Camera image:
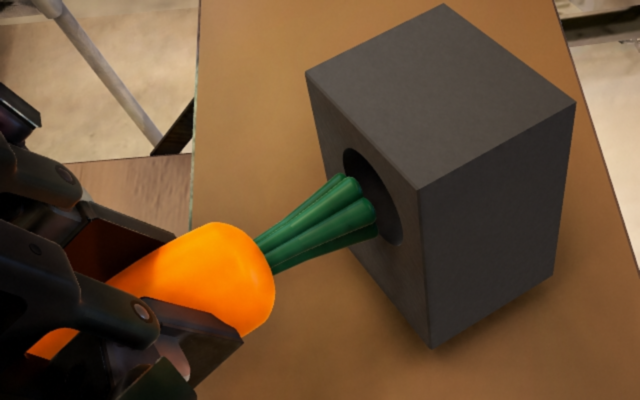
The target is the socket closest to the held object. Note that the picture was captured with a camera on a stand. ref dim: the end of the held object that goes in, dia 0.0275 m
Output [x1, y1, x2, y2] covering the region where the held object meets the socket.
[140, 90, 440, 390]
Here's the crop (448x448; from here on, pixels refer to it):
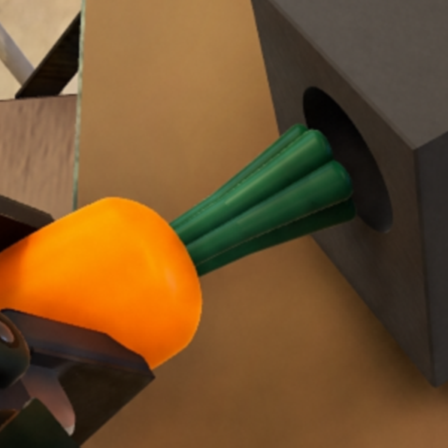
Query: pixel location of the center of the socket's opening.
[346, 160]
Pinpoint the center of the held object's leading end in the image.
[332, 167]
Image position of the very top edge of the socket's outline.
[306, 88]
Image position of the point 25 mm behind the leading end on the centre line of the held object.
[214, 233]
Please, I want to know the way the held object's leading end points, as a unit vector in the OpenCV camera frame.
[0.85, -0.47, 0.24]
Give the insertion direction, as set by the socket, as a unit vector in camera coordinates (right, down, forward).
[0.86, -0.46, 0.23]
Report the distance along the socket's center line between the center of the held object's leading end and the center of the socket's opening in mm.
2 mm
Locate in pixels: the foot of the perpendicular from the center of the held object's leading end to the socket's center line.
[335, 166]
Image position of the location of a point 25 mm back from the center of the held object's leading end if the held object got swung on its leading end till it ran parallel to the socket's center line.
[213, 232]
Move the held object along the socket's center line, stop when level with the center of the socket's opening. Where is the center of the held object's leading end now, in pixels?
[343, 161]
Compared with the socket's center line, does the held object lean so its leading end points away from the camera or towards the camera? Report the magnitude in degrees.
1° away
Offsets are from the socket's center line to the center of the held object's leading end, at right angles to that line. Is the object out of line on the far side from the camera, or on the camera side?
On the far side from the camera, 2 mm.
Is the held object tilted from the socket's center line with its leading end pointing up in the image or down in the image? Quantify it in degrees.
1° up
